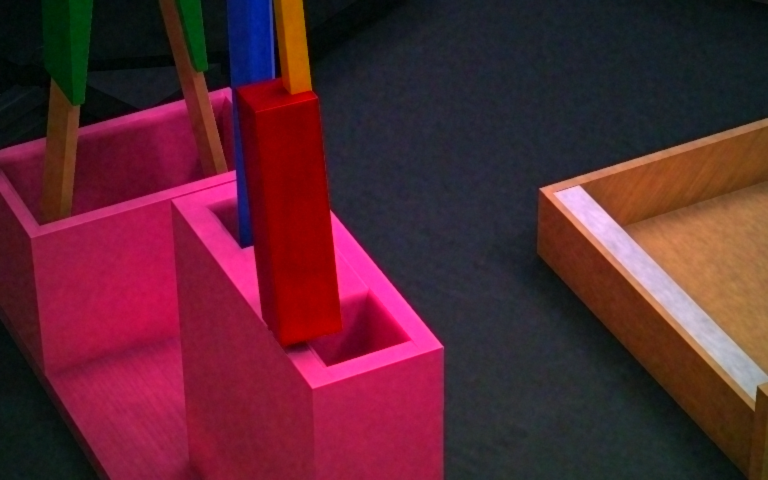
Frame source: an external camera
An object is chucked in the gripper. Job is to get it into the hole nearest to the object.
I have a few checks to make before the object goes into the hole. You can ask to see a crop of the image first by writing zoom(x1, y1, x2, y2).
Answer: zoom(170, 140, 510, 480)
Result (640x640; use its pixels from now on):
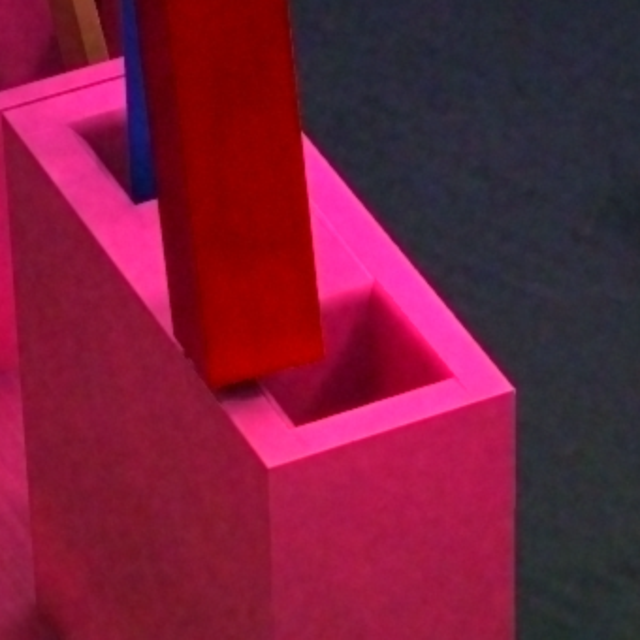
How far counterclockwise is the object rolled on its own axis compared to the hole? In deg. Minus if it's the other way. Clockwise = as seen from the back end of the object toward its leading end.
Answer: -5
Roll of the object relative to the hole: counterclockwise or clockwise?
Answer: Clockwise
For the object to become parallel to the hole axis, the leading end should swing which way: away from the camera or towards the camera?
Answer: Away
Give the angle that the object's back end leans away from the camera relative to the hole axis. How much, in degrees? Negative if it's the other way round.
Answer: 9
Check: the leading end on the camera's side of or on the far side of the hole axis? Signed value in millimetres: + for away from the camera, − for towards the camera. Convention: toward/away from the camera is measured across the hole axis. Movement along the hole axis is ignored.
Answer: -3
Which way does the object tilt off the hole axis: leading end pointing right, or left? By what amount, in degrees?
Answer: Right, 4 degrees
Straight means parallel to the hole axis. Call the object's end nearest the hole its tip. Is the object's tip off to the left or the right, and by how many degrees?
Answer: The right, 4°
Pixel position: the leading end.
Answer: (249, 348)
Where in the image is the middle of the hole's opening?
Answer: (332, 351)
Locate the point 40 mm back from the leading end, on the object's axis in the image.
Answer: (216, 60)
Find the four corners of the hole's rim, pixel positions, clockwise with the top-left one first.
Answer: (216, 328), (373, 280), (450, 375), (290, 426)
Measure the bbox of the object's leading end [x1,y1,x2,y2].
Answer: [173, 307, 326, 389]
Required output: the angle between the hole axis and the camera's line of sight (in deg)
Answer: 52 degrees
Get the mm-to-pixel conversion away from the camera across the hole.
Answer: 4.9
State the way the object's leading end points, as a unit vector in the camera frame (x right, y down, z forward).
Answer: [0.08, 0.88, 0.47]
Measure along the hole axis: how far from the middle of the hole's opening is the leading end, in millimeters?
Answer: 3 mm
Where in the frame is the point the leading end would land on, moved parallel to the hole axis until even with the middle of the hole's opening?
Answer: (249, 367)
